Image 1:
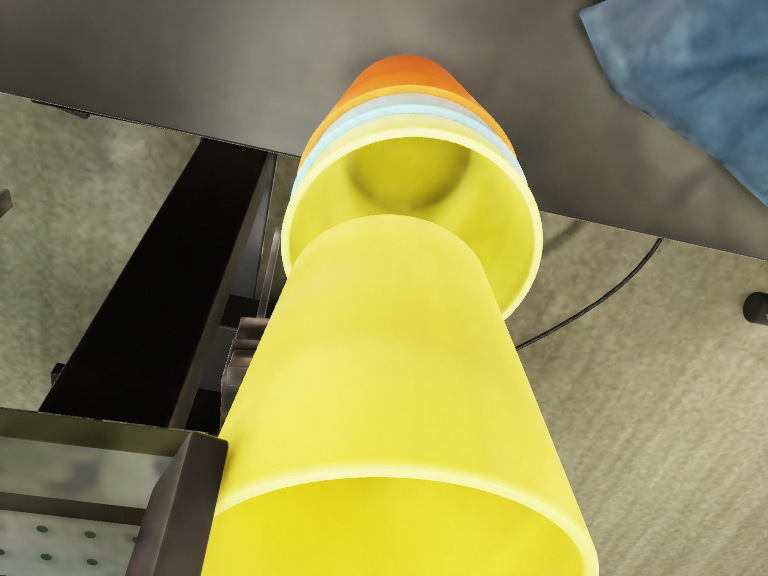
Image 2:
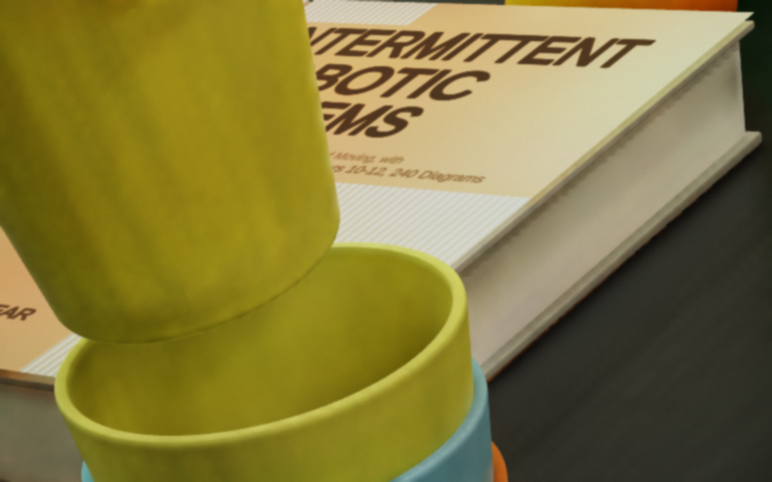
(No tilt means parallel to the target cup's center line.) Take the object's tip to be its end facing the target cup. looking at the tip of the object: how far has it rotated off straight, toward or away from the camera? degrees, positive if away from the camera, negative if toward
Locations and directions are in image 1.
-7°
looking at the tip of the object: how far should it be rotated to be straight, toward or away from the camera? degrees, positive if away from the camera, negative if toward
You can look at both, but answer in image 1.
+7°
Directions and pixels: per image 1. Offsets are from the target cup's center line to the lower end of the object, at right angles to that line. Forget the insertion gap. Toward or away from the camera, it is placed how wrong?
Too far away from the camera
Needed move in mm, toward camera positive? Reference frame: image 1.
3 mm
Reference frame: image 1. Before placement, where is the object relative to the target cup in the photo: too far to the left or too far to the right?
It's too far to the left.
